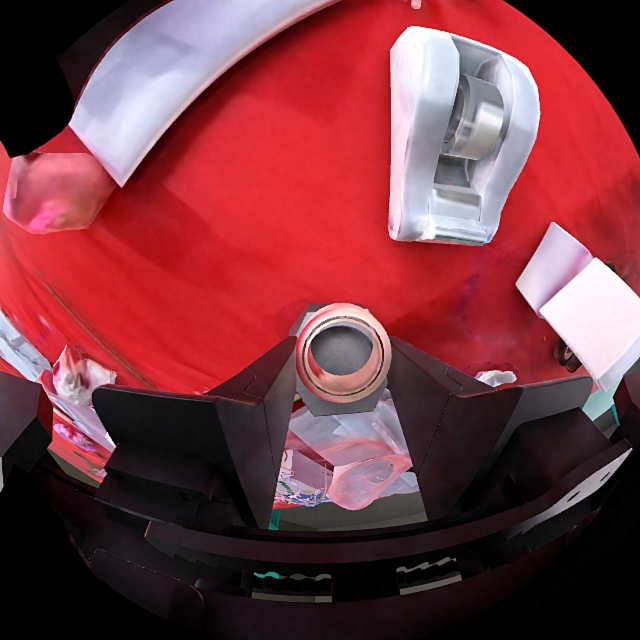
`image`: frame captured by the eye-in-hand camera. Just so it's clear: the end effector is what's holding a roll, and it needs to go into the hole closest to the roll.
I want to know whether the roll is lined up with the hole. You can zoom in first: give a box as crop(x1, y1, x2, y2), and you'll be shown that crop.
crop(220, 220, 400, 400)
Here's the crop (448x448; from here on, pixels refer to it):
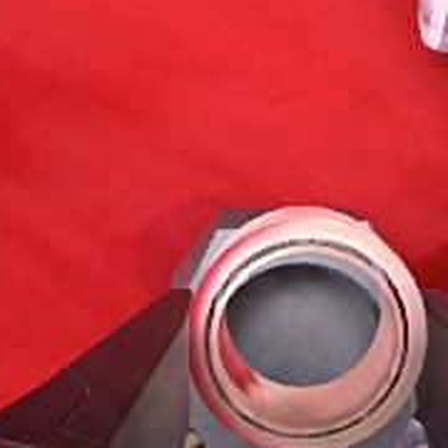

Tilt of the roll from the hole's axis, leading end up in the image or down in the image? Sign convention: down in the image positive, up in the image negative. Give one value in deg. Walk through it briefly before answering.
Leading end at [303, 312]
10 mm back along its center line: [306, 328]
If it were straight, that would be at [310, 313]
The difference has a component of 14.5 px down in the image
At about 6.33 px/mm, that's 14.5 / 6.33 = 2.3 mm
Its tail end leans asin(2.3 / 10) = 13° that way, so its leading end points up in the image
Final answer: -13

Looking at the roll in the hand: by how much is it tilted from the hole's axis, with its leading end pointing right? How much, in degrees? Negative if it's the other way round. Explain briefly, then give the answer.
Leading end at [303, 312]
10 mm back along its center line: [306, 328]
If it were straight, that would be at [310, 313]
The difference has a component of 3.9 px left
At about 6.3 px/mm, that's 3.9 / 6.3 = 0.6 mm
Its tail end leans asin(0.6 / 10) = 3° that way, so its leading end points right
Final answer: 3

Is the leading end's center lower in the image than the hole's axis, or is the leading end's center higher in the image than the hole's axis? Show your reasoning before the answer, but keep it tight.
Leading end at [303, 312], hole at [301, 356]
Gap along the axis ≈ 18.4 mm
Pushed straight in, it lands at [293, 309]
Its miss has a component of 46.6 px up in the image
Scale that way ≈ 5.0 px/mm
Offset = 46.6 / 5.0 = 9.3 mm
Final answer: higher
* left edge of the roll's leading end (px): [197, 310]
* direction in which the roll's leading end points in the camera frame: [0.04, -0.16, 0.99]
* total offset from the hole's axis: 9.4 mm
